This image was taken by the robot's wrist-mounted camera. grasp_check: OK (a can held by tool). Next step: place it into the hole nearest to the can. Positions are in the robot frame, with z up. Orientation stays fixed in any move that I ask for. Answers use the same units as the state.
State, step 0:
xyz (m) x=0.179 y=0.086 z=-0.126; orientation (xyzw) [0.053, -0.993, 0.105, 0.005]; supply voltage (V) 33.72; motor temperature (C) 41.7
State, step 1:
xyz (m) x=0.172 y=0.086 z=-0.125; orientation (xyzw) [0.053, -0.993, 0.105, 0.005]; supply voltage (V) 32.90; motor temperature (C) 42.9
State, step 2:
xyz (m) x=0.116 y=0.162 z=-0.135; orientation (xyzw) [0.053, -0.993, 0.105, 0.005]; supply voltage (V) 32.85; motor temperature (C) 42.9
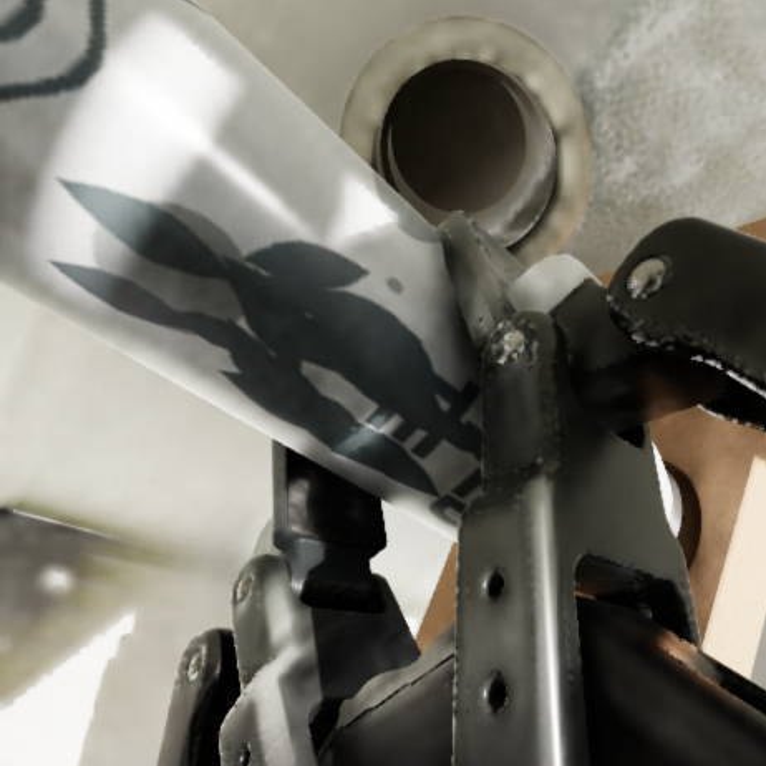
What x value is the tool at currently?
0.116 m

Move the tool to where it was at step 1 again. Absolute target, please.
x=0.172 y=0.086 z=-0.125
